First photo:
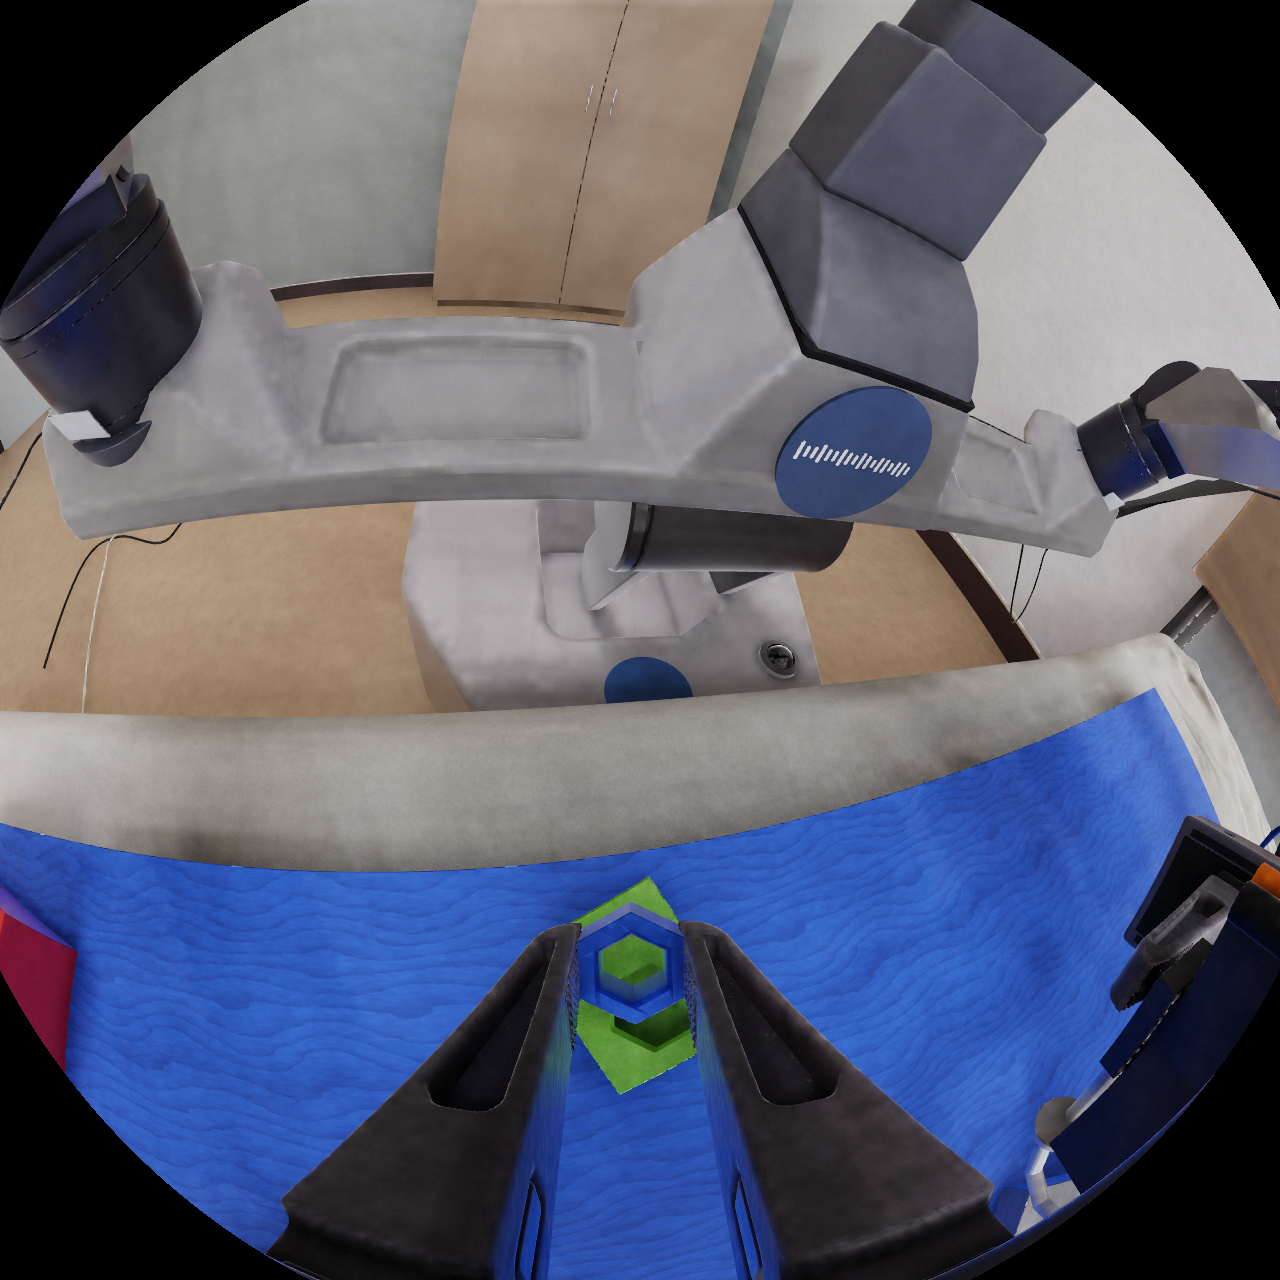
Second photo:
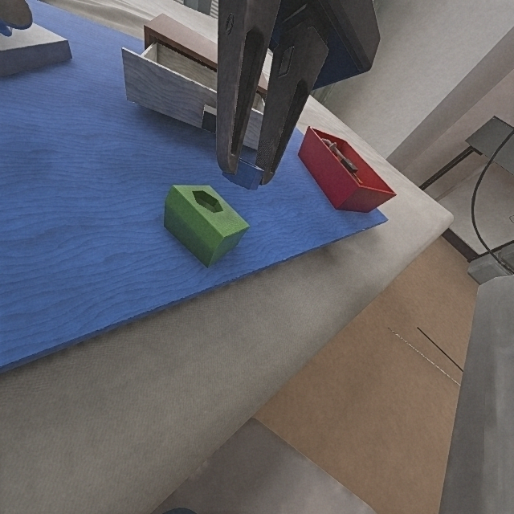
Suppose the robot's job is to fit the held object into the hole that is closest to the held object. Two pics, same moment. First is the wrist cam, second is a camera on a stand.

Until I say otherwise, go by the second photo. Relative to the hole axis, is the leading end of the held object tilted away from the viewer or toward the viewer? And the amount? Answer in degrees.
8° toward
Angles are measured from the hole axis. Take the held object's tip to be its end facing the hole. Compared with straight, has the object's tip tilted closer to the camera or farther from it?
Closer to the camera.
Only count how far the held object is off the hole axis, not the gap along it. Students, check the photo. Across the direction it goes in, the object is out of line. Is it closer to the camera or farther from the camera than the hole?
Closer
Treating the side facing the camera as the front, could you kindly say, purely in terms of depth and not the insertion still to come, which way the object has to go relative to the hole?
Toward the back
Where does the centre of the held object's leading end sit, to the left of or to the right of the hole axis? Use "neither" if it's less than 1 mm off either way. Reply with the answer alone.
right
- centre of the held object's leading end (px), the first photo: (632, 953)
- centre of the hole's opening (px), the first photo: (652, 1008)
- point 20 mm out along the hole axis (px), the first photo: (645, 1020)
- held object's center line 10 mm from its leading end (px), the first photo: (633, 967)
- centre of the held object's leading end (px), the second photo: (239, 182)
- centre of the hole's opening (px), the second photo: (208, 201)
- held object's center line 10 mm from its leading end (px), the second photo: (245, 166)
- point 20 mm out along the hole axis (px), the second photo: (222, 178)
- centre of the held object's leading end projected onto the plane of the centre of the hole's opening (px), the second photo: (216, 216)
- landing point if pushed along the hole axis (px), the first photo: (645, 949)
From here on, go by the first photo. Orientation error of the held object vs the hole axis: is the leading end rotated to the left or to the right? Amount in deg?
6° left
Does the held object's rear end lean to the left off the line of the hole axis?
no
